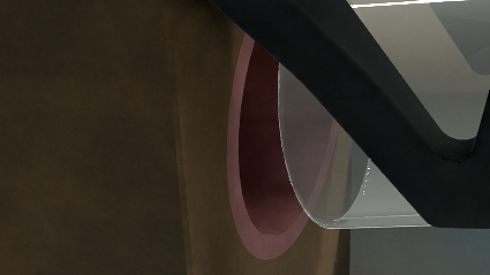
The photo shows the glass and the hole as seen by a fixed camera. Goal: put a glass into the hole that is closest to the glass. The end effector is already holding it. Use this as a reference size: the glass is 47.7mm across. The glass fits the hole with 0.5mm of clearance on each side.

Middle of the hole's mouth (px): [293, 107]
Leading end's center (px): [330, 101]
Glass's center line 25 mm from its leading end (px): [471, 93]
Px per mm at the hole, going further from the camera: 1.9
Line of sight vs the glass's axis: 68.1°
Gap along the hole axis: 5.4 mm
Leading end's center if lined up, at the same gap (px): [321, 111]
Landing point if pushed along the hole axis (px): [303, 98]

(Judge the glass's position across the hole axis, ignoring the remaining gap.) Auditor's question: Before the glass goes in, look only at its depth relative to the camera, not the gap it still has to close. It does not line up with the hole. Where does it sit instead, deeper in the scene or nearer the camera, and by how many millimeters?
Deeper in the scene, 4.3 mm

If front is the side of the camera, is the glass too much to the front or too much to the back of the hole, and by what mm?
Too much to the back, 4.3 mm.

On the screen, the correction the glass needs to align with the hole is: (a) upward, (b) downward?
(b) downward

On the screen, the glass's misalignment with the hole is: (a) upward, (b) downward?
(a) upward

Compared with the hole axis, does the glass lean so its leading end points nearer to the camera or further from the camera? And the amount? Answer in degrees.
Further, 4.5°

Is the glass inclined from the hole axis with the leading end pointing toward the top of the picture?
No

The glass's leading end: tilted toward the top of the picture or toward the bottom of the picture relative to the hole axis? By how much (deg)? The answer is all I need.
Down, 8.8°
